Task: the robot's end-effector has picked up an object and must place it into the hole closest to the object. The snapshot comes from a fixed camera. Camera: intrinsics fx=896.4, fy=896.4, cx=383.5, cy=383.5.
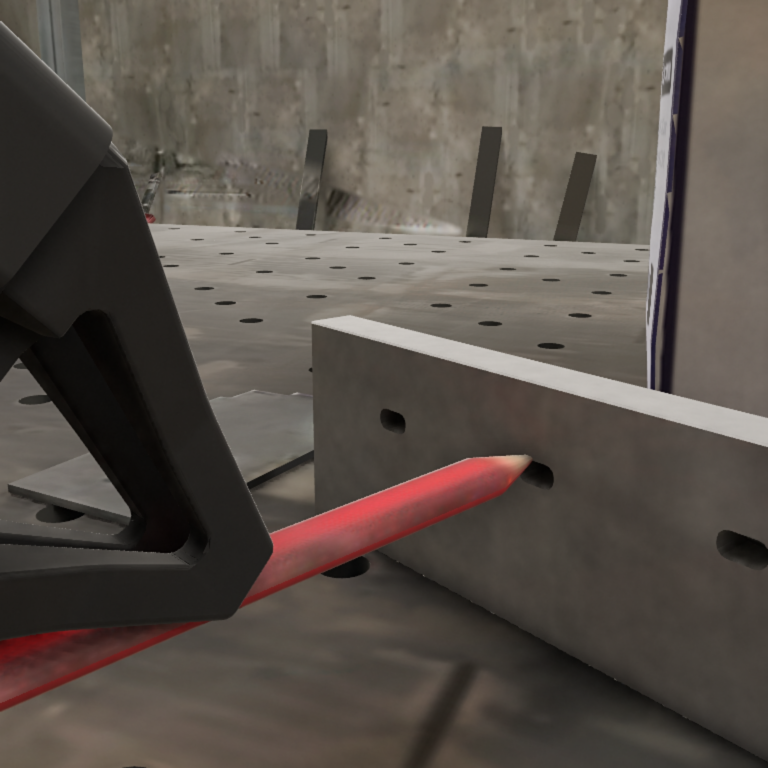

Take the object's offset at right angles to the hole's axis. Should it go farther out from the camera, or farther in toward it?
Farther out from the camera, 2.3 mm.

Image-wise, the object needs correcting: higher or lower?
Lower

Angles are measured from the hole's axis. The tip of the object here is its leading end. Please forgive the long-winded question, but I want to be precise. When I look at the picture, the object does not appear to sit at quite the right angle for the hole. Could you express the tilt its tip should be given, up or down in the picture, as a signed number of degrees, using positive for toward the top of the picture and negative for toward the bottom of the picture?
-3°

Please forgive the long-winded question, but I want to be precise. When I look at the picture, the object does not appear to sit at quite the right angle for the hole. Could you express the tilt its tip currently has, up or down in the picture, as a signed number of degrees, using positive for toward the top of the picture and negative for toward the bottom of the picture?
+3°
